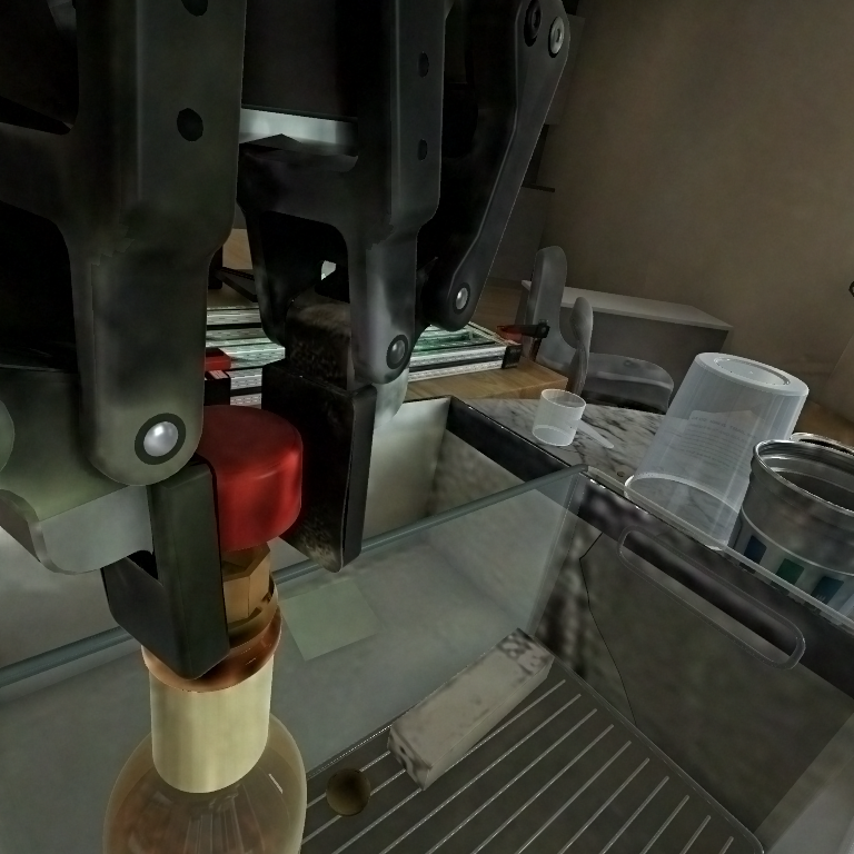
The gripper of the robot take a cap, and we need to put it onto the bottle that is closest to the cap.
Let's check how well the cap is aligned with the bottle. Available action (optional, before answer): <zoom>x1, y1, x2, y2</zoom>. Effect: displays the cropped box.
<zoom>120, 350, 440, 670</zoom>
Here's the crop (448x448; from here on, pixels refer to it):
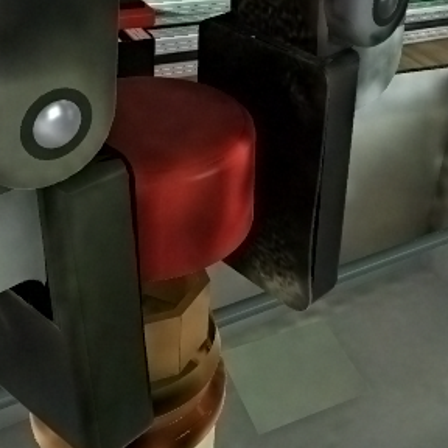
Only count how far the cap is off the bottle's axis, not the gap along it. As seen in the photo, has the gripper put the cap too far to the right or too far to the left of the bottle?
It has put it too far to the right.
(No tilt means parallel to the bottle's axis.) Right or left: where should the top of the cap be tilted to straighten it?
right
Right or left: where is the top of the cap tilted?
left
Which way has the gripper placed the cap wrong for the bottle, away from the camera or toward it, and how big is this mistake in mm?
Toward the camera, 3.2 mm.
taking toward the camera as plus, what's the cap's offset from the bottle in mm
+3.2 mm
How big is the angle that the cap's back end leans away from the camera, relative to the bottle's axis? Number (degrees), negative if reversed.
-1
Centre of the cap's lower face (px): [151, 216]
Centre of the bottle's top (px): [133, 277]
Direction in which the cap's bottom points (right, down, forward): [-0.14, 0.87, 0.47]
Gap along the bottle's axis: 1.23 cm
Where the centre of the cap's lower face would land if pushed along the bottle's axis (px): [150, 292]
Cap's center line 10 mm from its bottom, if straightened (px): [152, 146]
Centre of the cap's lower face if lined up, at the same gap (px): [133, 201]
